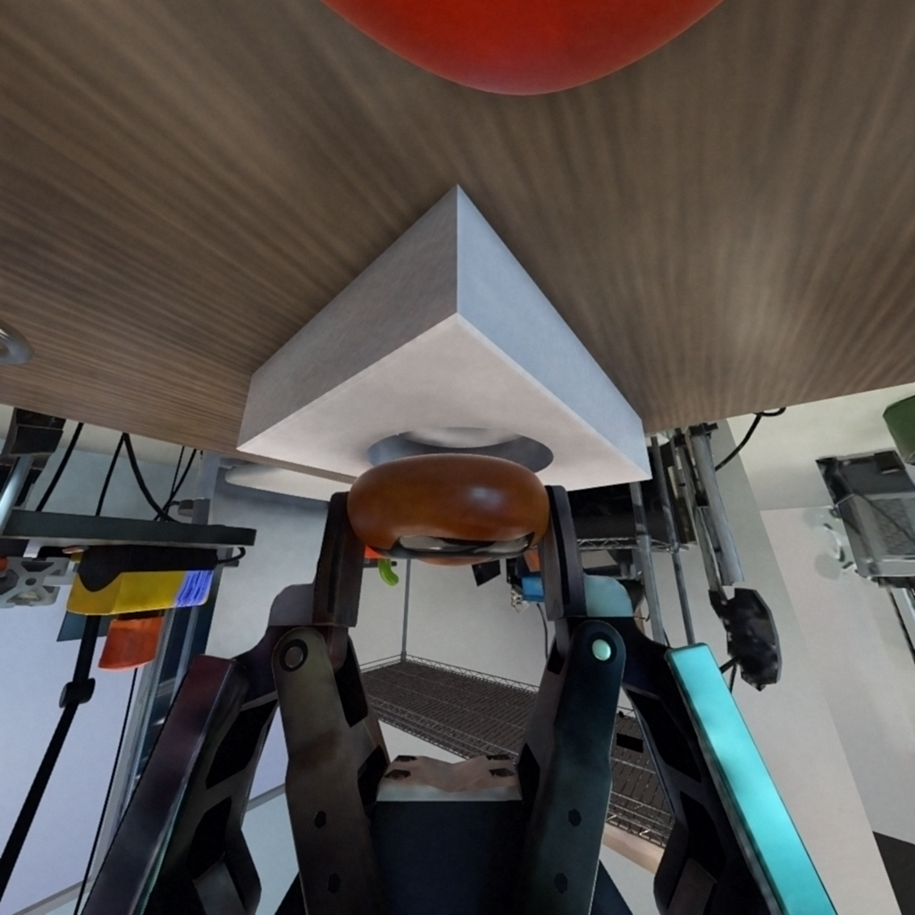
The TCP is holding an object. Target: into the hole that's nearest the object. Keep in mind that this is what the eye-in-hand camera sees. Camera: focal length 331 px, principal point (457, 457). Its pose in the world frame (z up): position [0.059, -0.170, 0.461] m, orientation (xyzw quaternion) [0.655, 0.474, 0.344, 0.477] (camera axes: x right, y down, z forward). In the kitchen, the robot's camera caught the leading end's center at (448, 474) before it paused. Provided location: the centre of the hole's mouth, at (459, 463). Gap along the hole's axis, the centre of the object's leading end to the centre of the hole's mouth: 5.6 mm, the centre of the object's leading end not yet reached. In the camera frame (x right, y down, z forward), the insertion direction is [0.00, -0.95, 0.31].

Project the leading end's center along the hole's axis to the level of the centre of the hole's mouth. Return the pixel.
(448, 458)
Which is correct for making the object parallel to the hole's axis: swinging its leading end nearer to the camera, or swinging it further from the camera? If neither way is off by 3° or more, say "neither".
neither
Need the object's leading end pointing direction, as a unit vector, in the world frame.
[-0.03, -0.02, -1.00]
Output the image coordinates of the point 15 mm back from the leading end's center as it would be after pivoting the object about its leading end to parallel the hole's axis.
(447, 519)
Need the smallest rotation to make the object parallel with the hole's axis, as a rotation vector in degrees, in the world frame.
[1, -2, 0]
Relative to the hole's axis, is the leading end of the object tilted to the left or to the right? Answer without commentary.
left
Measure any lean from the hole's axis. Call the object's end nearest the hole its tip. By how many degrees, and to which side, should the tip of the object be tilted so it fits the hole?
2° to the right
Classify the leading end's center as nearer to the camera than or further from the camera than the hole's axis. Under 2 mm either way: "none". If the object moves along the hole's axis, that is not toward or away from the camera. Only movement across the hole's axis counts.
nearer
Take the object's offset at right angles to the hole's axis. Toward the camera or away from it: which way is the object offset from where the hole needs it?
Toward
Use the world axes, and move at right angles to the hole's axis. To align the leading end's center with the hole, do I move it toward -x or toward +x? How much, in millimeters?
6.6 mm +x
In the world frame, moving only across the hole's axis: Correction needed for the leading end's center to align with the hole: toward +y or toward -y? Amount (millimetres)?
1.9 mm +y
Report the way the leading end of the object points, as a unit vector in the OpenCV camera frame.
[-0.03, -0.96, 0.29]
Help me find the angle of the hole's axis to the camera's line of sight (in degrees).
73
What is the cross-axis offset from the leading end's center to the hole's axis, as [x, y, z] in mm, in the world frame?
[6.6, 1.9, 0.0]
